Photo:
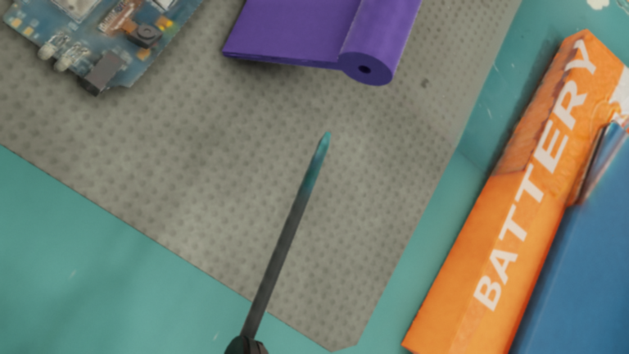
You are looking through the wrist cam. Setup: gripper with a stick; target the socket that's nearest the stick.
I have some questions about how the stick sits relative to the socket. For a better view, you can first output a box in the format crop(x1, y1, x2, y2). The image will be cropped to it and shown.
crop(230, 0, 500, 270)
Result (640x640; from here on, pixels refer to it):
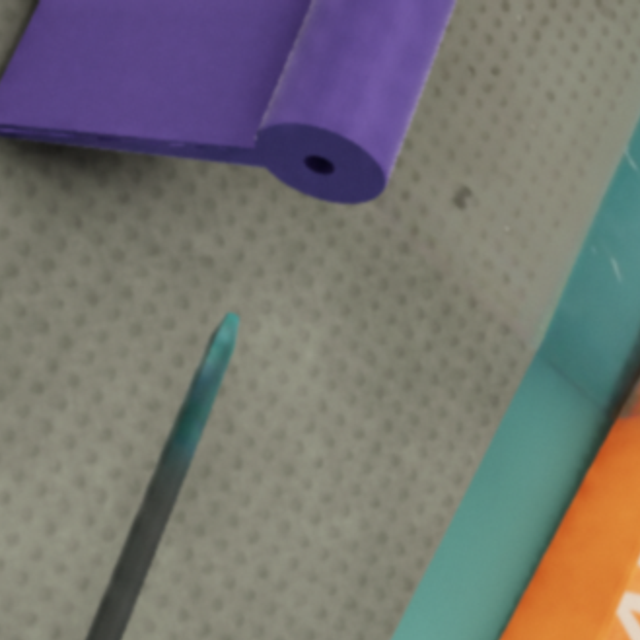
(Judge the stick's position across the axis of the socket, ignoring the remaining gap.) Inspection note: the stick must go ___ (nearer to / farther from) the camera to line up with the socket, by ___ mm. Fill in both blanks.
Farther from, 10.3 mm
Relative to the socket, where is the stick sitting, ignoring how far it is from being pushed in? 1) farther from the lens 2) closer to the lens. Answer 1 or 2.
2
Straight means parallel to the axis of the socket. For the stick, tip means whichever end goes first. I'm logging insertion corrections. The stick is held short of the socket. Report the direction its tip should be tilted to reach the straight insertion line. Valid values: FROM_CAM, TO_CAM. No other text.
TO_CAM
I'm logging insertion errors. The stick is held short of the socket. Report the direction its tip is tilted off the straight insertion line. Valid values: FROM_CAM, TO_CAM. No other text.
FROM_CAM
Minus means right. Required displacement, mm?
-3.2 mm
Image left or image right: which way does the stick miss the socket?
Image left
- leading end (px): (232,316)
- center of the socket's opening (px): (319,165)
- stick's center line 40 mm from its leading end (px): (114,611)
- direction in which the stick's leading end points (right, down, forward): [0.34, -0.86, 0.38]
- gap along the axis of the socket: 29.8 mm
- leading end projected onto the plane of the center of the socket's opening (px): (311,120)
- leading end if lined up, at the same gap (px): (244,351)
